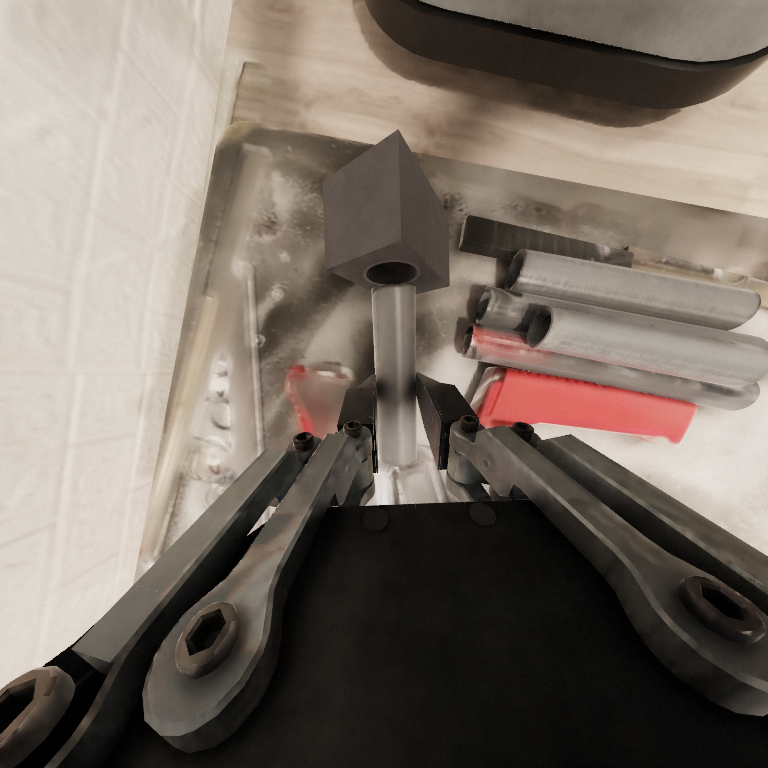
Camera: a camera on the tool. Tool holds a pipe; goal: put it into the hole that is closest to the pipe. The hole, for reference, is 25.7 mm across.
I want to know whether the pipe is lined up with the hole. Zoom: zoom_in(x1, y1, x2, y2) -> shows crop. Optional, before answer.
zoom_in(240, 260, 520, 540)
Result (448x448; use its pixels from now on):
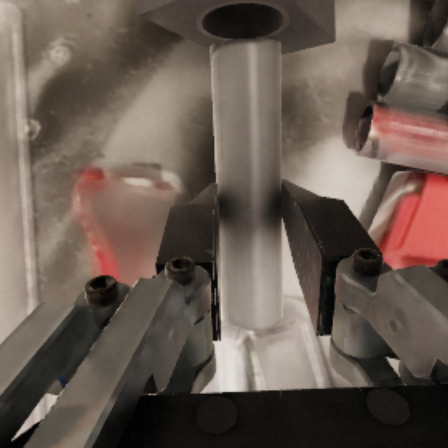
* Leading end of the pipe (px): (245, 45)
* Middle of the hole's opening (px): (242, 23)
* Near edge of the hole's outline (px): (242, 3)
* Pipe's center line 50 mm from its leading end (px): (249, 202)
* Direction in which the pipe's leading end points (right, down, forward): [-0.04, -0.98, -0.21]
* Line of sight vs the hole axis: 67°
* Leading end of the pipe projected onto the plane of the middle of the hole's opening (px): (244, 20)
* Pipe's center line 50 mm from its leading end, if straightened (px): (249, 206)
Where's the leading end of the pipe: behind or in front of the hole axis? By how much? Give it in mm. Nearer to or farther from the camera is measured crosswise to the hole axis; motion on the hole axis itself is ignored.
In front, 1.9 mm
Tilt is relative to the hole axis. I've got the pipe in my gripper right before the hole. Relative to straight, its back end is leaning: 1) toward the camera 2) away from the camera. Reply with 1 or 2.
2
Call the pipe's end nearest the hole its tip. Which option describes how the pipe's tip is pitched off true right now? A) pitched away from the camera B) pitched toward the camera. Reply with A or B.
B
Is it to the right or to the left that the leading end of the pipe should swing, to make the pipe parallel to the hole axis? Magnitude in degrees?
0°
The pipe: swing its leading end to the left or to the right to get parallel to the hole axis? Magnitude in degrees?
0°
